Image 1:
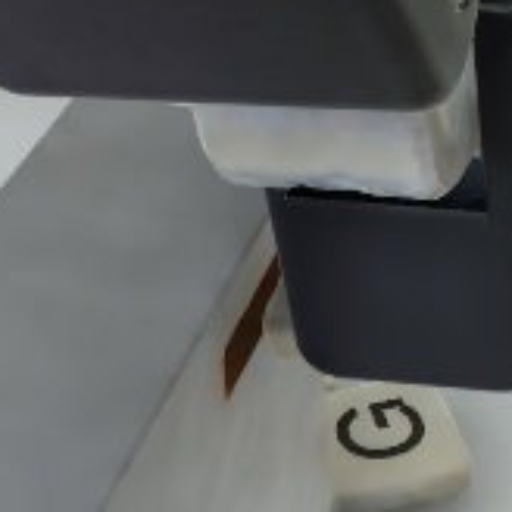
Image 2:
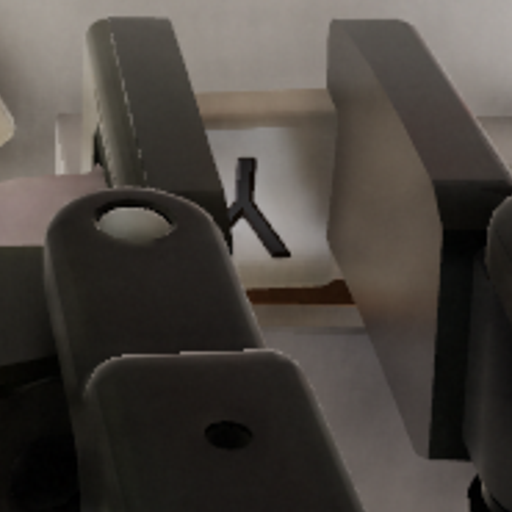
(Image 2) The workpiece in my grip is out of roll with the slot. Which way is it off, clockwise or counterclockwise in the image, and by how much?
Counterclockwise, by 5.1°.
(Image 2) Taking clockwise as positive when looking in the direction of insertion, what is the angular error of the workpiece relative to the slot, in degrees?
-5.1°
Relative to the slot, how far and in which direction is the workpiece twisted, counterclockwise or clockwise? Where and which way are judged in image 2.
It's twisted 5.1° counterclockwise.
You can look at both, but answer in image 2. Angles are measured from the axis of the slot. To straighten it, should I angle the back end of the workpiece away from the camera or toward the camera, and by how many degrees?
Away from the camera, 15.5 degrees
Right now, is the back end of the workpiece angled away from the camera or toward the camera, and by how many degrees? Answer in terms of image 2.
Toward the camera, 15.5 degrees
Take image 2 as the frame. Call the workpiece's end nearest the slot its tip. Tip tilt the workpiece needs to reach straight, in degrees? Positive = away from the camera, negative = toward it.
-15.5°
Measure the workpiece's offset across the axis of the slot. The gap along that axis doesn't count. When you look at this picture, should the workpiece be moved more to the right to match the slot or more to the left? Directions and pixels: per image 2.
right
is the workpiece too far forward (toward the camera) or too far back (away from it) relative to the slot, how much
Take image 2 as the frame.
too far forward, 2 mm
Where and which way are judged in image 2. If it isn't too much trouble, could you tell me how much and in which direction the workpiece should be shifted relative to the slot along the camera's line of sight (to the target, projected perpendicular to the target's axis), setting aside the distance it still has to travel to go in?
2 mm away from the camera
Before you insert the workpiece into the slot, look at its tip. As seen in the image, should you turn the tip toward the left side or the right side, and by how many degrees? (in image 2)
The right side, 2.8 degrees
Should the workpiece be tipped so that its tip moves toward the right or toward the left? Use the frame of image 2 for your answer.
Its tip should move toward the right.
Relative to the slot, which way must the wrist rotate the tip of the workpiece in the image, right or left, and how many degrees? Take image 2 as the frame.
Right, 2.8 degrees
